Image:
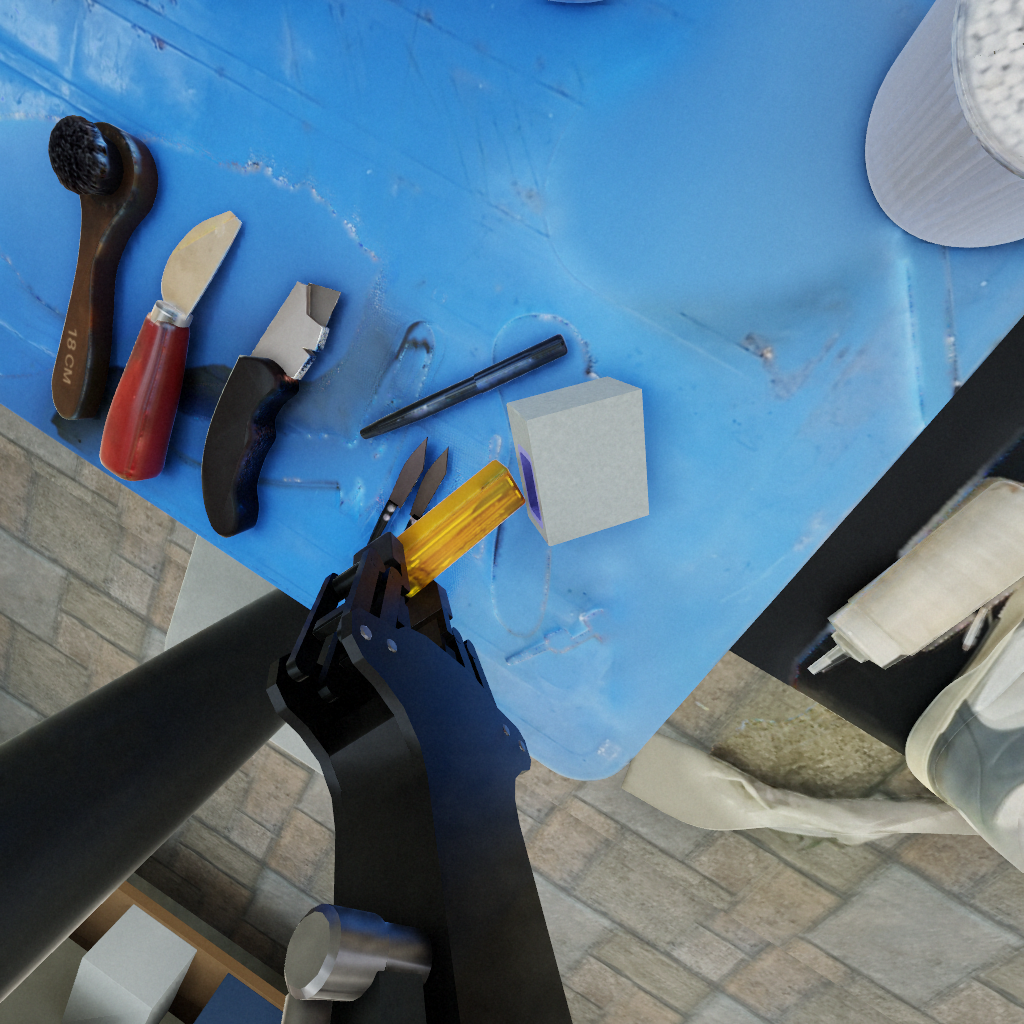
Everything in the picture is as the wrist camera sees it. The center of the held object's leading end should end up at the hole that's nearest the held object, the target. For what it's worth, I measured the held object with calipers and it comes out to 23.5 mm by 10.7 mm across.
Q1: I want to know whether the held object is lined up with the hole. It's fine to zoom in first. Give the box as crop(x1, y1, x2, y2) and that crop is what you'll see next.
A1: crop(320, 370, 590, 640)
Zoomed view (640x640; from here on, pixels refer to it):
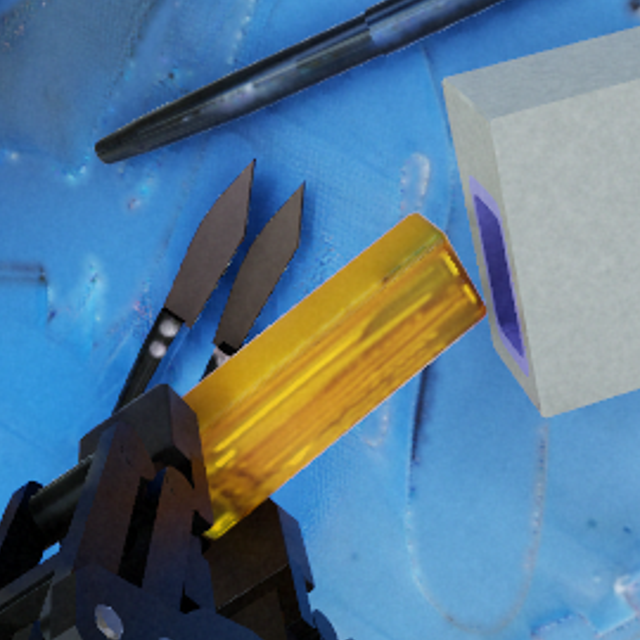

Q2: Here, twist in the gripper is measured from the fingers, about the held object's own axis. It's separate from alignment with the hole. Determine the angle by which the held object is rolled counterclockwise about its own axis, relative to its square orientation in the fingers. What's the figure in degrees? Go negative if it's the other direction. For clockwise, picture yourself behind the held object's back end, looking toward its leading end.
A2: -8

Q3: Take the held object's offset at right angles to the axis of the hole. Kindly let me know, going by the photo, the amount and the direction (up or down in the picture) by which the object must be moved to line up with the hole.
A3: Down, 4.9 mm

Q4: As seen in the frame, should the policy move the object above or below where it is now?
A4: Below

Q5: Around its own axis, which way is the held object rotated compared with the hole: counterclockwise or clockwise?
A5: Clockwise

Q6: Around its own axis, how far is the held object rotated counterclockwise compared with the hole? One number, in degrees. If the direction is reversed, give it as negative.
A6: -13

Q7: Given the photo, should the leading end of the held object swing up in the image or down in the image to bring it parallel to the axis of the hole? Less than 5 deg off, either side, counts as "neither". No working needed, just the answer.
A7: Down

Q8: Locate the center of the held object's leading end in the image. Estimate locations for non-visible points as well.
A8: (455, 261)

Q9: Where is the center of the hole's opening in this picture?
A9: (498, 276)

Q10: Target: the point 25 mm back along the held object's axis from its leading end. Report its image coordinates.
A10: (347, 348)

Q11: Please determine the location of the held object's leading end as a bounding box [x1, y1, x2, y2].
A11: [415, 205, 493, 314]

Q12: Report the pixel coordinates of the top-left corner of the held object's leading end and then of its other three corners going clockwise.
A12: (415, 205), (445, 229), (493, 314), (463, 288)

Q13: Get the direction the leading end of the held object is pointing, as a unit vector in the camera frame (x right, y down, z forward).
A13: [0.76, -0.63, 0.14]

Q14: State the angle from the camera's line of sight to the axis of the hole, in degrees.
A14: 78

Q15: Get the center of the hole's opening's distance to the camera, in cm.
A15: 20.5 cm

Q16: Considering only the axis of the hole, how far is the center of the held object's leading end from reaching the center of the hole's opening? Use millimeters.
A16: 7.0 mm

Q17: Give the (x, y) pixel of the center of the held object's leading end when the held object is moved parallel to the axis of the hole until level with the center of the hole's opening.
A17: (491, 250)

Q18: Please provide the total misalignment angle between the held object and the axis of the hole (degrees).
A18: 23
